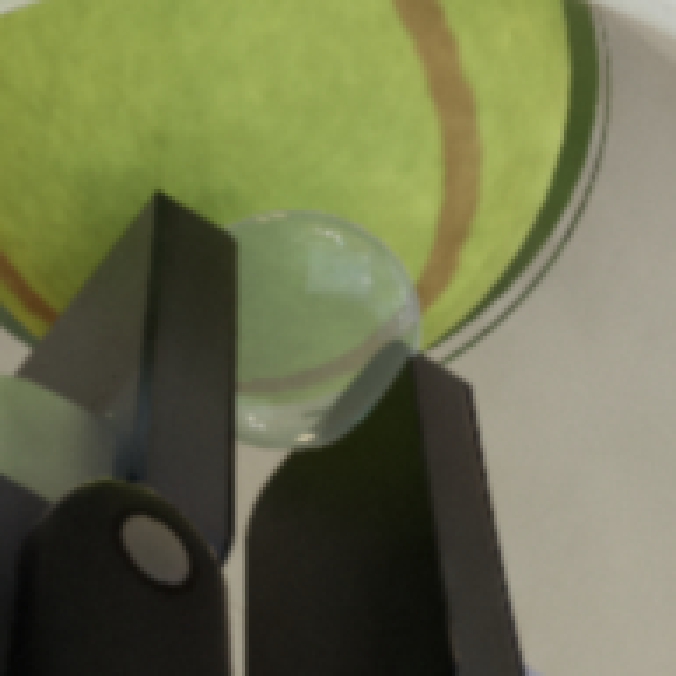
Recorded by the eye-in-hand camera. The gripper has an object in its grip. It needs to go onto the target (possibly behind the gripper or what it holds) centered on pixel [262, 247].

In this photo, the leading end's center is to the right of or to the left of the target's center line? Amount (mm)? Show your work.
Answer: Leading end at (289, 309), target at (262, 247)
Gap along the axis ≈ 5.9 mm
Pushed straight on, it lands at (285, 267)
Its miss has a component of 21.3 px right
Scale that way ≈ 11.93 px/mm
Offset = 21.3 / 11.93 = 1.8 mm
So: right, 1.8 mm
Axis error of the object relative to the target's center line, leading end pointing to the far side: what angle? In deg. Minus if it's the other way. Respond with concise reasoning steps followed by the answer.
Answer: If it were straight, the object would be seen about 35° from end-on
It's seen about 33° from end-on
Its back end leans 35 - 33 = 2° to the near side, so its leading end points to the far side
So: 2
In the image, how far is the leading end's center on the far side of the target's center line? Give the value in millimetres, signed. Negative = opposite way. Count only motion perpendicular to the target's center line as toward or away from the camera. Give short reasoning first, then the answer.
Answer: Leading end at (289, 309), target at (262, 247)
Gap along the axis ≈ 5.9 mm
Pushed straight on, it lands at (285, 267)
Its miss has a component of 22.3 px to the far side
Scale that way ≈ 10.28 px/mm
Offset = 22.3 / 10.28 = 2.2 mm
So: 2.2
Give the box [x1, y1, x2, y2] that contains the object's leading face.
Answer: [167, 200, 411, 414]
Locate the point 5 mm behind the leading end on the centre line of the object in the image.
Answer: (291, 345)
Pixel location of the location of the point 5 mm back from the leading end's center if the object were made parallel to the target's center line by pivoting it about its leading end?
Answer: (294, 347)
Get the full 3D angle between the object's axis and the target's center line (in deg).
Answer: 3°
